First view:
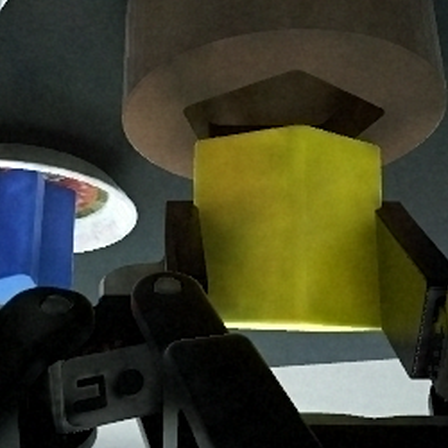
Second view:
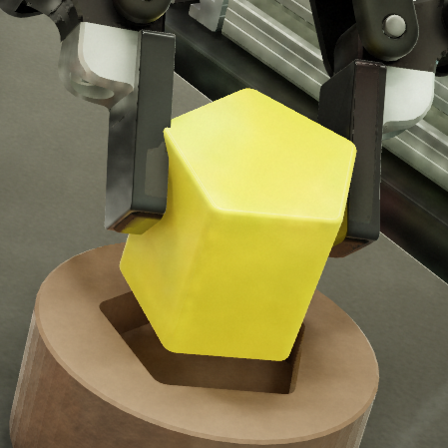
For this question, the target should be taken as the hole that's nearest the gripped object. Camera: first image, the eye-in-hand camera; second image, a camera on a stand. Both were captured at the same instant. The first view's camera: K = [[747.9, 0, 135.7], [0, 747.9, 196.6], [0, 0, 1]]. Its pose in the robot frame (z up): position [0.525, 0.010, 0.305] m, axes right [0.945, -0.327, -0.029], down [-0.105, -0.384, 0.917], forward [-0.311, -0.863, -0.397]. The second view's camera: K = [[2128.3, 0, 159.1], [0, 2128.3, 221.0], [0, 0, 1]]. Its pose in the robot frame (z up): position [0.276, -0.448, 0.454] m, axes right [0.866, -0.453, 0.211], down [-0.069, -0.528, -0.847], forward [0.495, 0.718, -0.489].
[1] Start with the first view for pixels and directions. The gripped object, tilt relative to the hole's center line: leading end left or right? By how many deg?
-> 3° right
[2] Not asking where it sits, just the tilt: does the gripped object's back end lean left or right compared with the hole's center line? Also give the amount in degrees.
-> 3° left
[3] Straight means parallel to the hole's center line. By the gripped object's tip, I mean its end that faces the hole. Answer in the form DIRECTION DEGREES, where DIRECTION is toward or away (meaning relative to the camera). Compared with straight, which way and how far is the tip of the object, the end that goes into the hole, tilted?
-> toward 12
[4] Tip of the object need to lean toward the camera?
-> No
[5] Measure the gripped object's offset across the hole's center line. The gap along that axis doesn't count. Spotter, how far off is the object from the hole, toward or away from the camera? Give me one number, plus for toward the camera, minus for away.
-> +2 mm
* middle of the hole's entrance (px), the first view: [278, 126]
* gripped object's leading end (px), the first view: [282, 151]
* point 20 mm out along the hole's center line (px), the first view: [283, 204]
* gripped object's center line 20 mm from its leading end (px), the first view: [282, 238]
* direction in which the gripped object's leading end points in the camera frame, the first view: [0.04, -0.98, 0.20]
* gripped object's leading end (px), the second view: [215, 296]
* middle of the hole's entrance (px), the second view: [208, 333]
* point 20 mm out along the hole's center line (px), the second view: [230, 253]
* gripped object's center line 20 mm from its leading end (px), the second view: [239, 227]
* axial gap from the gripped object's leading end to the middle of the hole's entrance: 8 mm
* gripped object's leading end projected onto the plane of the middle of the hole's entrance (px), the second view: [207, 327]
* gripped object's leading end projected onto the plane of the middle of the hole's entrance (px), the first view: [280, 120]
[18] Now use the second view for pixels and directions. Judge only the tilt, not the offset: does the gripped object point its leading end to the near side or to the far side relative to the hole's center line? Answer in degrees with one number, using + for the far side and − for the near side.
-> 12
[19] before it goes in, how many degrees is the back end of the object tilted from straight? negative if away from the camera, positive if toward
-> +12°
